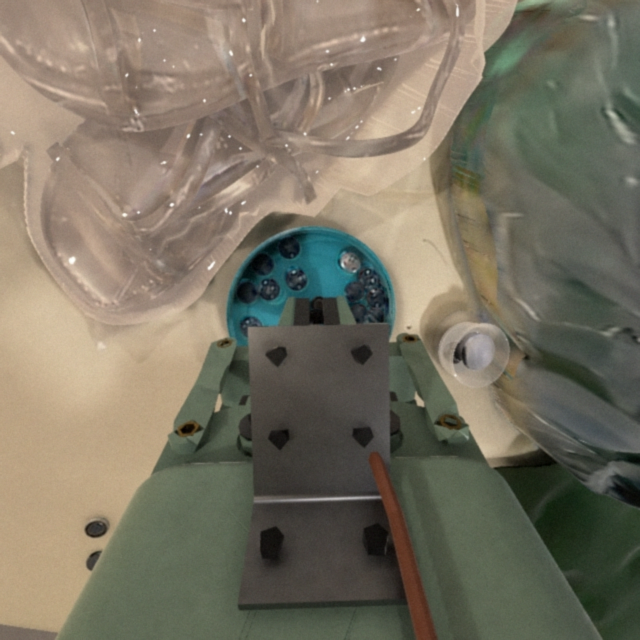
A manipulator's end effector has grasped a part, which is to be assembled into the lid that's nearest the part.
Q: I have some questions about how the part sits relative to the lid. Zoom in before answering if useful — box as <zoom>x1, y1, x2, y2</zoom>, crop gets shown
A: <zoom>130, 190, 420, 480</zoom>
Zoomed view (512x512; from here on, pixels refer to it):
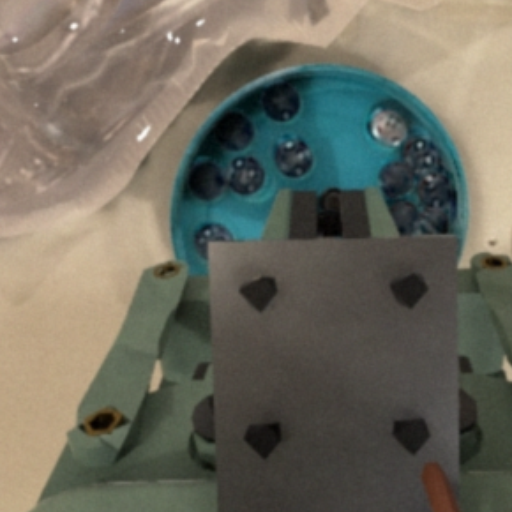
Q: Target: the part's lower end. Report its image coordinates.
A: [329, 225]
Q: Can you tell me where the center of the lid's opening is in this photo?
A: [328, 221]
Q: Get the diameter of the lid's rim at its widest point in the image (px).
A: 294
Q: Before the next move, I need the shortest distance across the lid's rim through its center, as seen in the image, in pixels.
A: 282
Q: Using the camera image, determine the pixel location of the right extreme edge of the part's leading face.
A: [349, 226]
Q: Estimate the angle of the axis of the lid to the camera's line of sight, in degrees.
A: 15
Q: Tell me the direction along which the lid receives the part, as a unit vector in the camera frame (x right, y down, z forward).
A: [-0.22, -0.18, 0.96]
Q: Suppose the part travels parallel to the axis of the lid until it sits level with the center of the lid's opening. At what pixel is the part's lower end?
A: [325, 222]
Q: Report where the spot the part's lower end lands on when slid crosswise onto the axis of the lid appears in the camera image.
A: [331, 224]
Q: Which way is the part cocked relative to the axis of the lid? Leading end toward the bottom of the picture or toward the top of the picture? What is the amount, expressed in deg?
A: Unclear from this view: probably between 41° up and 2° up. A closer look or another angle would help.
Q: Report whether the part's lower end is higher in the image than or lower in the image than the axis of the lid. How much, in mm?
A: 0.4 mm lower
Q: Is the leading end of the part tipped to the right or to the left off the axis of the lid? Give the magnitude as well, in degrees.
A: Can't tell exactly from this view: probably between 2° left and 37° right. I'd look again from closer, or from another side.
